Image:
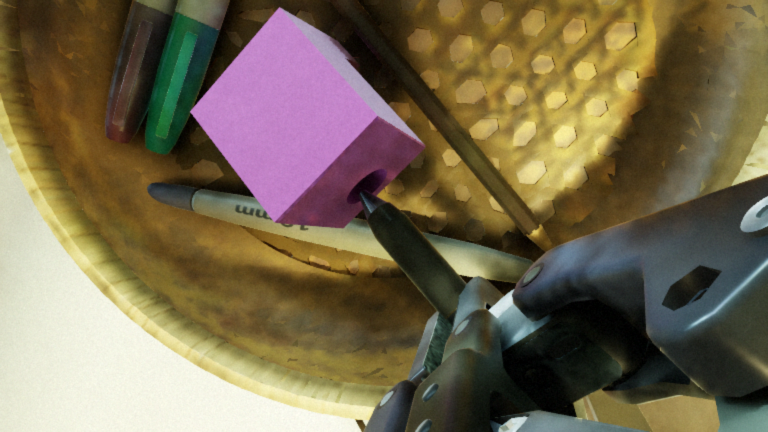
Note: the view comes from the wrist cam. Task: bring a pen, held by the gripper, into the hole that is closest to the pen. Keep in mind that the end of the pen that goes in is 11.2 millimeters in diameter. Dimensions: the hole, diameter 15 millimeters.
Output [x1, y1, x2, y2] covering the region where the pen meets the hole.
[330, 130, 480, 280]
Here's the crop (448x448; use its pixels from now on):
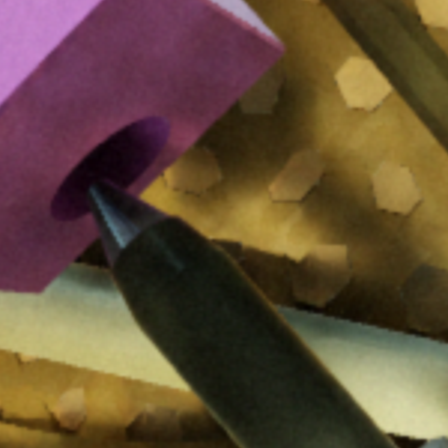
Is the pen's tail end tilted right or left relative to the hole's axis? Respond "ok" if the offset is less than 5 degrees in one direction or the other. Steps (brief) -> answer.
Leading end at [93, 186]
30 mm back along its center line: [289, 416]
If it were straight, that would be at [288, 417]
The difference has a component of 2.0 px right
At about 10.67 px/mm, that's 2.0 / 10.67 = 0.2 mm
Its tail end leans asin(0.2 / 30) = 0° that way
Answer: ok
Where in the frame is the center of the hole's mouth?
[111, 169]
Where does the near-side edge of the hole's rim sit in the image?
[94, 148]
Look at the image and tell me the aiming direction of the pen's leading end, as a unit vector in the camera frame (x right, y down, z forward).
[-0.62, -0.73, 0.29]
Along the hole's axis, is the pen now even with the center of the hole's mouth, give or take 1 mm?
Yes
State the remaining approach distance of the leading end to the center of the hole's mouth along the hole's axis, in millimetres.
0.3 mm
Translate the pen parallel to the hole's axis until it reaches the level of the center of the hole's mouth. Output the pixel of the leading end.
[92, 184]
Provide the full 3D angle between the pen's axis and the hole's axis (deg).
0 degrees
